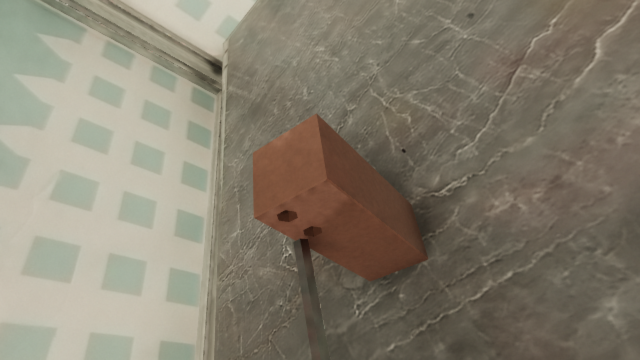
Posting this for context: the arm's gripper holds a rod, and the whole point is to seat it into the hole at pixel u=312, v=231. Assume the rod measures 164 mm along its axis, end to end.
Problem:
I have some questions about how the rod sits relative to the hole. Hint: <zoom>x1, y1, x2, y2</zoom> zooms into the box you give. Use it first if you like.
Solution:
<zoom>210, 200, 360, 350</zoom>
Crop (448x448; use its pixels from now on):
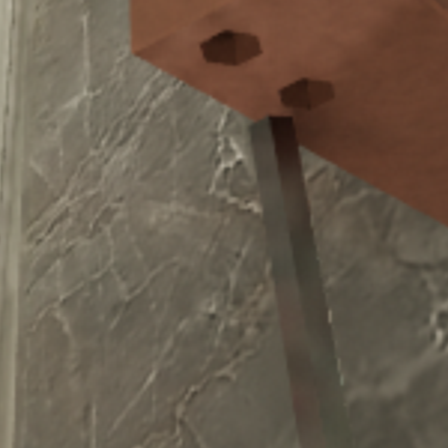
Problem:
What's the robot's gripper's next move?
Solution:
Swing the rod's tail end 4° left, pivoting on its leading end. Shift the rod 3.9 mm right and 2.1 mm to the near side. Then slide it straight in.
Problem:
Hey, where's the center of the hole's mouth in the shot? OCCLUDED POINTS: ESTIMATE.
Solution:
[306, 94]
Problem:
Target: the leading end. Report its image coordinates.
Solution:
[272, 127]
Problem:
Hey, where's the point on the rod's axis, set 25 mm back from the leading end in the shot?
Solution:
[314, 369]
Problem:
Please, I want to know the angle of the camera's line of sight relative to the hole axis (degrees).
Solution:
60°
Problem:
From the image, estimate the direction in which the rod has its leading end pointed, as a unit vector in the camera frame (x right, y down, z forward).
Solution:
[-0.18, -0.77, 0.62]
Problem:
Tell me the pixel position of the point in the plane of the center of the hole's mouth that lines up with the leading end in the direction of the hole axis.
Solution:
[270, 108]
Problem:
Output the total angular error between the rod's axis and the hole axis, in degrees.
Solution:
4°
